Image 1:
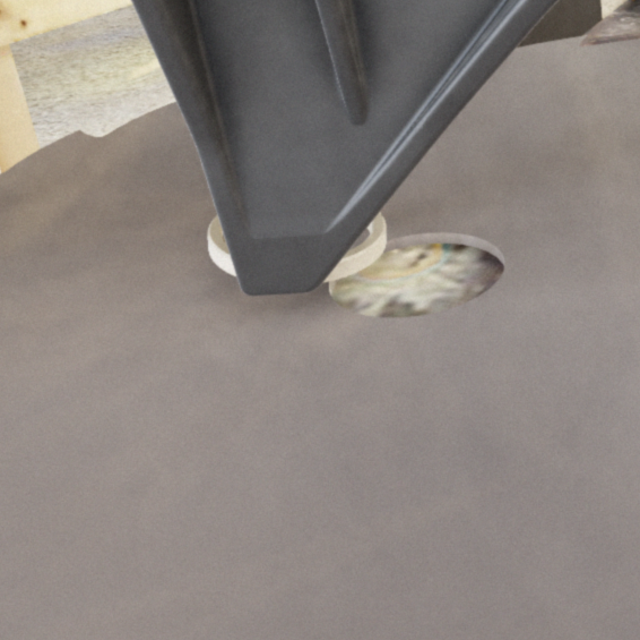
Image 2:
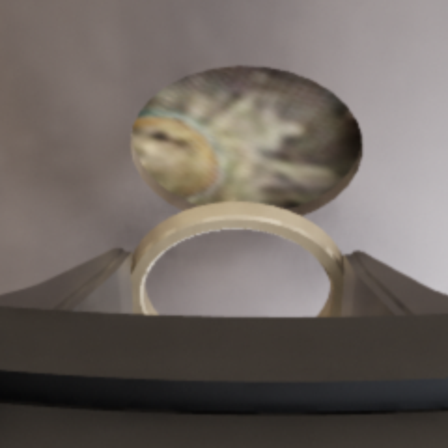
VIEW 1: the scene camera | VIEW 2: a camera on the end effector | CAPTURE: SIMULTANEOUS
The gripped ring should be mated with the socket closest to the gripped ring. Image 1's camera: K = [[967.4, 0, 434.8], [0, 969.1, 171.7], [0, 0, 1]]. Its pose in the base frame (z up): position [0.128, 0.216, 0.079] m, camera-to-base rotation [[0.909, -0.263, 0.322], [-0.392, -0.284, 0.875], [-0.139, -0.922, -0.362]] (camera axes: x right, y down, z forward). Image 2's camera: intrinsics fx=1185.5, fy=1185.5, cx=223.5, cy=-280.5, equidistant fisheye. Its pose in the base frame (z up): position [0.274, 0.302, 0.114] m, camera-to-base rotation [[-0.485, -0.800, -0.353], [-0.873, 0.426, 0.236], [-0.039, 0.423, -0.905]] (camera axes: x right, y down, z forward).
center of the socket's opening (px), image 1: (416, 271)
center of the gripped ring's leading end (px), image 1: (298, 242)
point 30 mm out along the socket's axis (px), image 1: (389, 106)
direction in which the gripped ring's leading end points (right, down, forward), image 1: [-0.02, 0.92, 0.39]
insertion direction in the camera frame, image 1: [0.14, 0.92, 0.36]
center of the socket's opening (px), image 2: (246, 151)
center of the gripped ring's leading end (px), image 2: (237, 283)
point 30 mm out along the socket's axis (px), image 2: (240, 334)
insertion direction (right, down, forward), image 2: [0.04, -0.42, 0.91]
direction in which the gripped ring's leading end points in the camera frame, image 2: [0.02, -0.27, 0.96]
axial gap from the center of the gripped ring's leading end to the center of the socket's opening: 7.1 mm
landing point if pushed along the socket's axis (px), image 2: (239, 245)
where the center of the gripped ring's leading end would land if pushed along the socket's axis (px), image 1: (306, 278)

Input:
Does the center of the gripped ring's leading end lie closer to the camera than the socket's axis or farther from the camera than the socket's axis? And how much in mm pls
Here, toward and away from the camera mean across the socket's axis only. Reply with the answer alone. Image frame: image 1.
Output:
farther, 5.8 mm

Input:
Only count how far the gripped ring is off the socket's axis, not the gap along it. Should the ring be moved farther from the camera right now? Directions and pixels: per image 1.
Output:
No

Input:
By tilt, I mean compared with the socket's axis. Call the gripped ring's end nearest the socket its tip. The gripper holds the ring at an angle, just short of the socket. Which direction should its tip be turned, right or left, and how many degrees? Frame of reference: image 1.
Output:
Right, 8.8 degrees

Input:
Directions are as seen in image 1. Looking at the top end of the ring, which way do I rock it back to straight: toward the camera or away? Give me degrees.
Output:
Away from the camera, 3.1°

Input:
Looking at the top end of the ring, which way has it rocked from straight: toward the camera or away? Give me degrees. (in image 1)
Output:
Toward the camera, 3.1°

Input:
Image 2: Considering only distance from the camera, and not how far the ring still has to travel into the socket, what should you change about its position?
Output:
Move it closer to the camera

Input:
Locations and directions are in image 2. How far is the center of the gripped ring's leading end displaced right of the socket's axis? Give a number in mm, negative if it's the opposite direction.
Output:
-0.5
